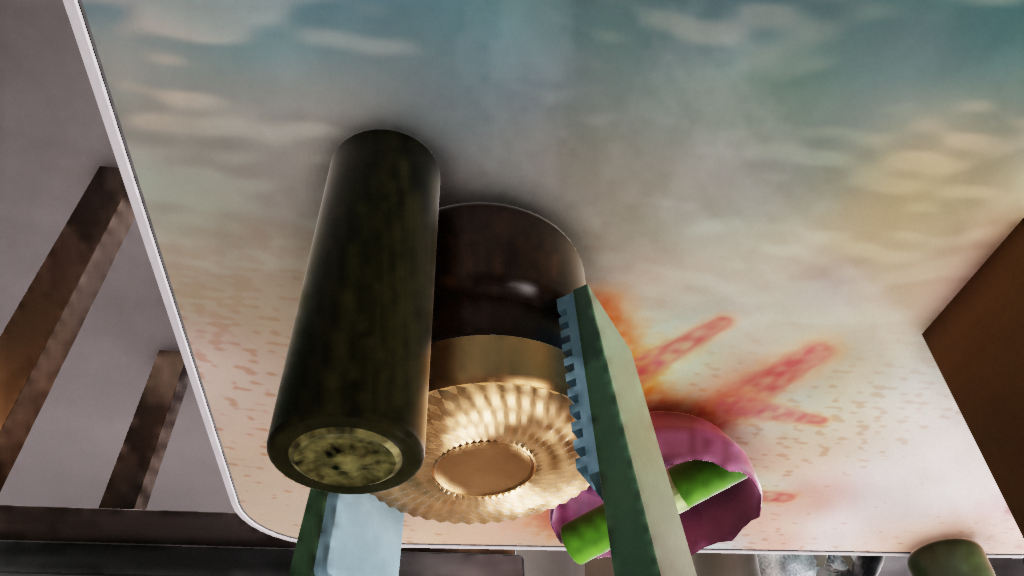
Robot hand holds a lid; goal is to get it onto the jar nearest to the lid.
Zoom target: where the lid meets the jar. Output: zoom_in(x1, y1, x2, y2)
zoom_in(300, 216, 660, 576)
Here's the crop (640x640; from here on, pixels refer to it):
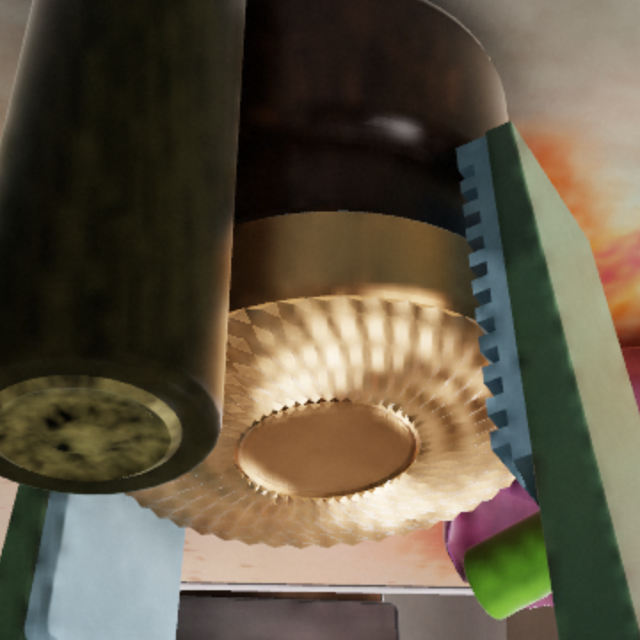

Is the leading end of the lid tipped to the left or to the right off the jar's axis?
Left

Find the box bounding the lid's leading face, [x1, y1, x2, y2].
[99, 209, 539, 469]

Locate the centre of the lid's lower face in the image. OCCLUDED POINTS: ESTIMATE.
(322, 354)

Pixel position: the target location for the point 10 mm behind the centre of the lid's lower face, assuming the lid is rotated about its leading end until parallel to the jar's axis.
(322, 424)

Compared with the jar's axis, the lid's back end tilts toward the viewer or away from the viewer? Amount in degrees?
1° toward

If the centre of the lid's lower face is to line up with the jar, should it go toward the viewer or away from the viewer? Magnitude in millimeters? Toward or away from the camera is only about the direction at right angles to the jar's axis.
0.2 mm away

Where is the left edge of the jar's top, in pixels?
(136, 326)

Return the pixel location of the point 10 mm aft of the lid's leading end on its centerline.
(326, 423)

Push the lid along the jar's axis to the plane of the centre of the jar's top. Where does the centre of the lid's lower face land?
(321, 323)

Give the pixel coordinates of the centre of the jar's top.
(321, 324)

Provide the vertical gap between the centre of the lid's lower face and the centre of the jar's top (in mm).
4.7

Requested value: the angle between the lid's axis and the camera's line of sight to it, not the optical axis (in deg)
55

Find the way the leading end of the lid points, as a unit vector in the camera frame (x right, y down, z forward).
[-0.08, -0.70, 0.71]

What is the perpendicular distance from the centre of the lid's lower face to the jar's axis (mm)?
0.3
